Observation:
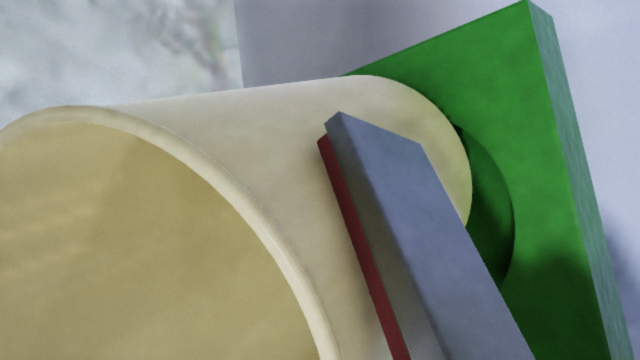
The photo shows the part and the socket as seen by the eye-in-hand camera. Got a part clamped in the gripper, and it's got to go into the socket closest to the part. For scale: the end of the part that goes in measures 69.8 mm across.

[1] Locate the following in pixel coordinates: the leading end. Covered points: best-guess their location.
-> (365, 182)
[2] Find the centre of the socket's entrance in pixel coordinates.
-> (405, 223)
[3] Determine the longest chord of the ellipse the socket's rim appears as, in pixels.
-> 222 px
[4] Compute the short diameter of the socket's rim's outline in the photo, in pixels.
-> 193 px
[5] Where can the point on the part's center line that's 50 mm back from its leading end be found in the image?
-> (287, 237)
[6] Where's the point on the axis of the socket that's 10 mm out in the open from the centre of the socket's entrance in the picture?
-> (389, 225)
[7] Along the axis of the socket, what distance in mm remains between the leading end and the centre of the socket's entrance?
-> 10.6 mm
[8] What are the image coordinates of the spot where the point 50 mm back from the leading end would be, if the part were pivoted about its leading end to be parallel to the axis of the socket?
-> (253, 183)
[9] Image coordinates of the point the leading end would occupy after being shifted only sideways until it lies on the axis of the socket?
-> (388, 225)
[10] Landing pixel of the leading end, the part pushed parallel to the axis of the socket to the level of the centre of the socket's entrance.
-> (383, 181)
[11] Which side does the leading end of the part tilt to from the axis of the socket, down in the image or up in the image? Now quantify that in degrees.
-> up, 16°
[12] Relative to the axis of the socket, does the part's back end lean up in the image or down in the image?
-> down
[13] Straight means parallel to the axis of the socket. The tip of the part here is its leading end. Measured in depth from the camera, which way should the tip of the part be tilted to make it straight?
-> Toward the camera
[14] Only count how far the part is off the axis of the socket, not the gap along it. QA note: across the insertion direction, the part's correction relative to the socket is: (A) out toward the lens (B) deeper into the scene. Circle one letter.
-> A
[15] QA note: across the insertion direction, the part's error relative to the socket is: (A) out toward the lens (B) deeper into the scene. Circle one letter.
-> B
